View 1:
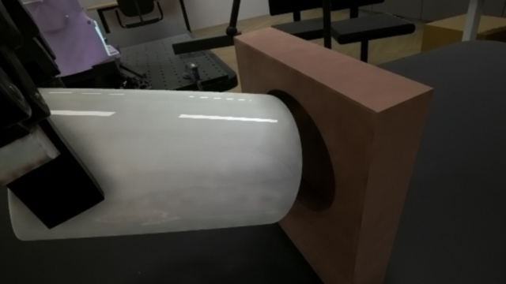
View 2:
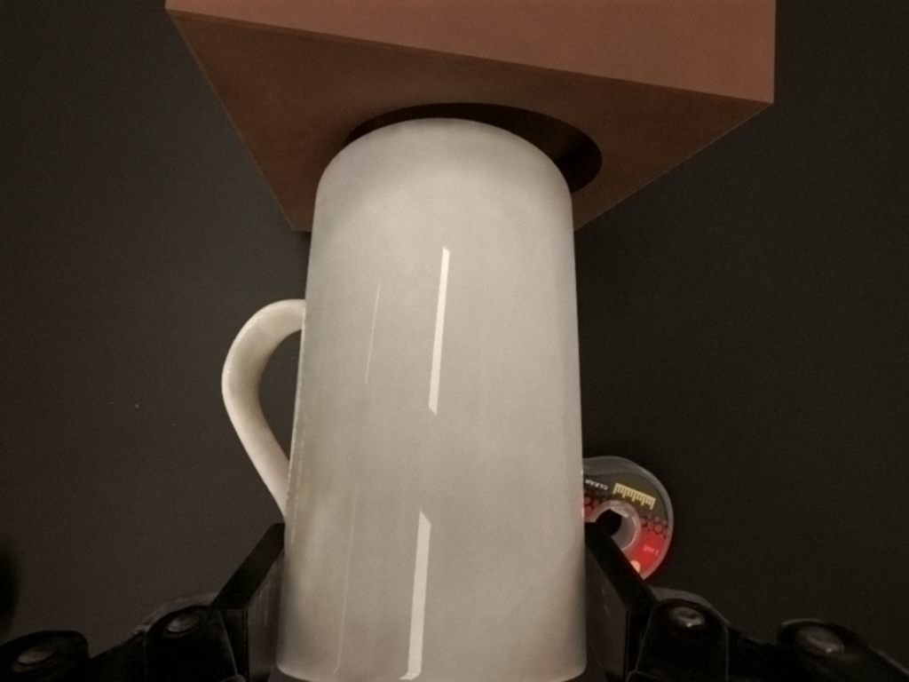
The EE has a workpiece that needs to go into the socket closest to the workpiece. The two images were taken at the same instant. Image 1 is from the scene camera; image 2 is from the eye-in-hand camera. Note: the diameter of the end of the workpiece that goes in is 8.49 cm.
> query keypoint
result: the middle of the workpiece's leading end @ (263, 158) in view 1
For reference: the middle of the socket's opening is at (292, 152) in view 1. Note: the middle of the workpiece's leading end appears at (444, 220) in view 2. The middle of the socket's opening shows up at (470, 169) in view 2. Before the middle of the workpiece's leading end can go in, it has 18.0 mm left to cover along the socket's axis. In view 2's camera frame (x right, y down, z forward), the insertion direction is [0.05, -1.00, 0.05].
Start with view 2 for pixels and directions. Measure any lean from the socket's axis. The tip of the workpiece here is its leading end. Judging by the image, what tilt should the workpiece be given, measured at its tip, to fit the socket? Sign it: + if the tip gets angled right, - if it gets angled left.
2°
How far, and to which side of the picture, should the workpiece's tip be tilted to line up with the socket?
2° to the right
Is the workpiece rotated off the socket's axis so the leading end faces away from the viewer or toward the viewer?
away
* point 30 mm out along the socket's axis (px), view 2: (466, 255)
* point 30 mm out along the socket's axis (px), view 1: (252, 169)
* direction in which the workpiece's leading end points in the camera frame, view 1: [0.87, 0.01, 0.49]
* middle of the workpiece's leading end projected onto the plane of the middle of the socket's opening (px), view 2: (446, 168)
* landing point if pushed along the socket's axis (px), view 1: (285, 148)
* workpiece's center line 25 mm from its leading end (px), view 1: (229, 159)
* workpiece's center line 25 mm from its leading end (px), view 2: (442, 282)
